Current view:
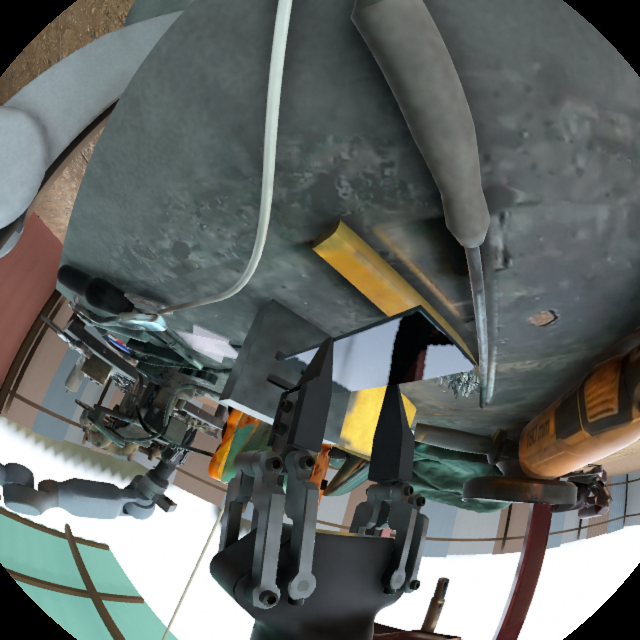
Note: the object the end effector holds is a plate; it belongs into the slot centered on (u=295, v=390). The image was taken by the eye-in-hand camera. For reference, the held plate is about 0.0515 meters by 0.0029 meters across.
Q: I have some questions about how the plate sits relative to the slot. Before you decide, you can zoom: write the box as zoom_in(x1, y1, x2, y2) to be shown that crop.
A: zoom_in(150, 160, 520, 530)
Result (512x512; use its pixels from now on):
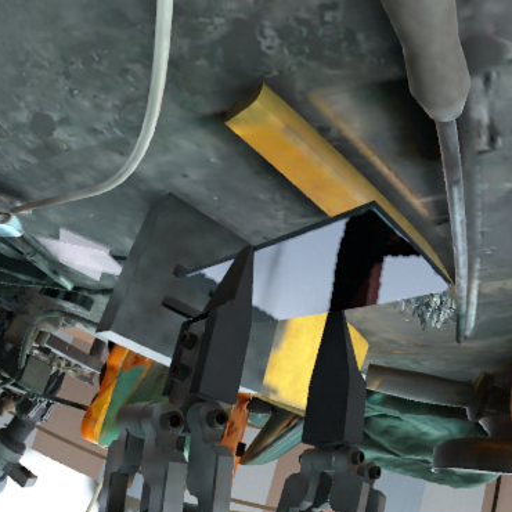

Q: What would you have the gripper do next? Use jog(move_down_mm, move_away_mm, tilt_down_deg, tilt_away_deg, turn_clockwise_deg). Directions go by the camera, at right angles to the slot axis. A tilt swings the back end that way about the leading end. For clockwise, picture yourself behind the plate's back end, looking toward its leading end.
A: jog(8.2, 12.3, -1, 0, -2)

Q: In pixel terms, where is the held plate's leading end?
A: (219, 300)

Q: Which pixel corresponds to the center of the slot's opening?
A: (201, 318)

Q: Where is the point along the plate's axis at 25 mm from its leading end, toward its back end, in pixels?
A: (250, 293)

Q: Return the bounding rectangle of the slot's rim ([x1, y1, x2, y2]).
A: [160, 293, 238, 341]

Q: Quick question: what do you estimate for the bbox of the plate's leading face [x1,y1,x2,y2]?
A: [177, 273, 256, 323]

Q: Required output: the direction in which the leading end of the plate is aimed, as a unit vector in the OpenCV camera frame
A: [-0.59, 0.28, 0.75]

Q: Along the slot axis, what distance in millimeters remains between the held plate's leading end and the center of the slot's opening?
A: 40.0 mm

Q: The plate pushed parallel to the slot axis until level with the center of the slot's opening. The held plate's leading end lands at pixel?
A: (181, 308)

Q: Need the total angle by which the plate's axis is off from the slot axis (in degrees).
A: 0.9
